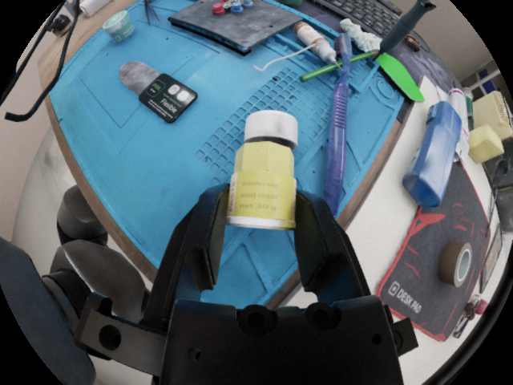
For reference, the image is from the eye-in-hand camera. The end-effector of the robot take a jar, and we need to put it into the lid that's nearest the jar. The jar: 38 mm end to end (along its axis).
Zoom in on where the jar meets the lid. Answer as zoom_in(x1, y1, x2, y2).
zoom_in(160, 60, 360, 260)
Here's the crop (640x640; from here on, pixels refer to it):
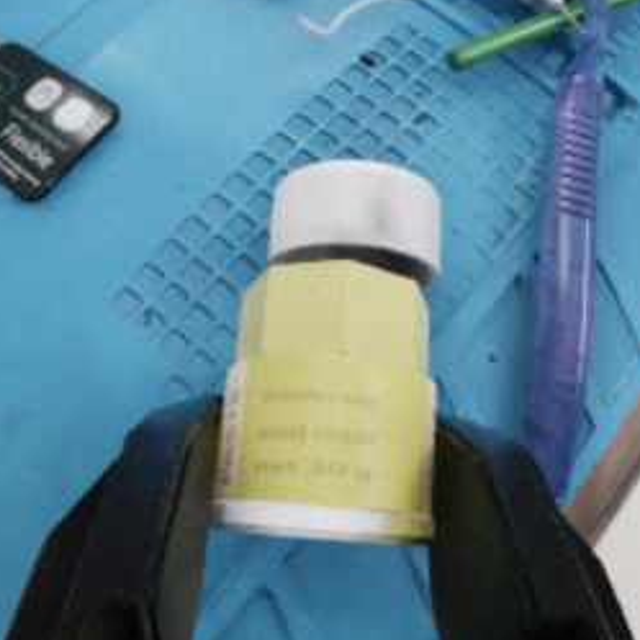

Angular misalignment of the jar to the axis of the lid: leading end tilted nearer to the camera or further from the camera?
Further

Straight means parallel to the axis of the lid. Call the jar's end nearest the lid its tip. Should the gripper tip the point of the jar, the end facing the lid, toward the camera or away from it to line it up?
Toward the camera

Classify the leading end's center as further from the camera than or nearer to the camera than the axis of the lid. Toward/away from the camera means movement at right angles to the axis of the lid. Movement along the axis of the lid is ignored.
Nearer

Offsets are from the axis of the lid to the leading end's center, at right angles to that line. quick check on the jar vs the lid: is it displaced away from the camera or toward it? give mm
toward the camera, 20 mm

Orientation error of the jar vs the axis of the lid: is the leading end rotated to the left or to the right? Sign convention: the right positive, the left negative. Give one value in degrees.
0

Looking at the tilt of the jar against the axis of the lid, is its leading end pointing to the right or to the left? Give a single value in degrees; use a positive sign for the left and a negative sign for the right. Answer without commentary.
0

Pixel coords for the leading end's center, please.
(337, 301)

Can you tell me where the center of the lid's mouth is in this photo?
(353, 275)

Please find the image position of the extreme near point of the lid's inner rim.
(356, 245)

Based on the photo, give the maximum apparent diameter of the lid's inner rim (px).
159 px

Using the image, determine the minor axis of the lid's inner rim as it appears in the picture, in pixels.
52 px

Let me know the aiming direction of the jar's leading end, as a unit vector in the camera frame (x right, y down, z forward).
[0.08, -0.98, 0.19]

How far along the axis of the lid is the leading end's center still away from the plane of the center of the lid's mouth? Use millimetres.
12 mm

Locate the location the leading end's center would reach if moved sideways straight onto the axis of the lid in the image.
(349, 331)

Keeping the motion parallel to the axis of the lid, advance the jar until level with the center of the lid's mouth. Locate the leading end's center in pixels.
(341, 235)

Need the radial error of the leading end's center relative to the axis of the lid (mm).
20 mm
